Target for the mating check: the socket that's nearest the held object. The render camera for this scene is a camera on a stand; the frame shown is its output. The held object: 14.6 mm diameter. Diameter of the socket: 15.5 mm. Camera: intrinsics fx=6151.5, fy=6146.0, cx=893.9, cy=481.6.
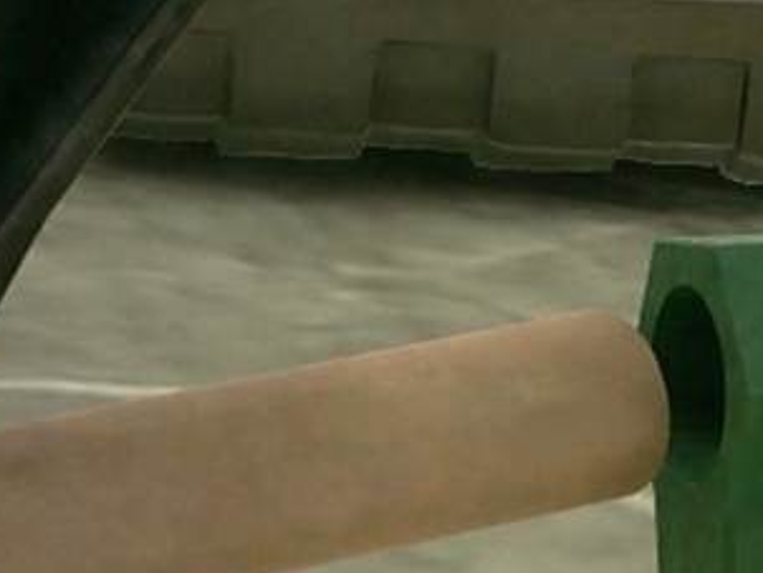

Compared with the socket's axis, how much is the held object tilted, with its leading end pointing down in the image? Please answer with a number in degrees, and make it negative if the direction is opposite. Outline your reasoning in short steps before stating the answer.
Leading end at [608, 402]
30 mm back along its center line: [291, 470]
If it were straight, that would be at [233, 421]
The difference has a component of 51.2 px down in the image
At about 13.52 px/mm, that's 51.2 / 13.52 = 3.8 mm
Its tail end leans asin(3.8 / 30) = 7° that way, so its leading end points up in the image
=> -7

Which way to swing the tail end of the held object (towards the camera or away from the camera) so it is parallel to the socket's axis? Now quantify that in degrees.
17° away

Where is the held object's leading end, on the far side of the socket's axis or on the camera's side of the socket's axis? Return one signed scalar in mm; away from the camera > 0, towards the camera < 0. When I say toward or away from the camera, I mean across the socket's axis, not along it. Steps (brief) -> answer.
Leading end at [608, 402], socket at [687, 385]
Gap along the axis ≈ 5.4 mm
Pushed straight in, it lands at [674, 399]
Its miss has a component of 13.2 px away from the camera
Scale that way ≈ 4.84 px/mm
Offset = 13.2 / 4.84 = 2.7 mm
=> 2.7

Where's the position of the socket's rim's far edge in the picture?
[650, 387]

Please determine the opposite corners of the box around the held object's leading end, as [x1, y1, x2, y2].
[548, 308, 670, 496]

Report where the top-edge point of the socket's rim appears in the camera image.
[682, 284]

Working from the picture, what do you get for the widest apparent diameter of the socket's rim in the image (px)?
203

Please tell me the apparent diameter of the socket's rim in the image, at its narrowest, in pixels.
75

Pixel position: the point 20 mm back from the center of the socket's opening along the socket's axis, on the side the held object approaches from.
[440, 397]

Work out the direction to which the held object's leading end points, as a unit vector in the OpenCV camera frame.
[0.74, -0.17, 0.64]
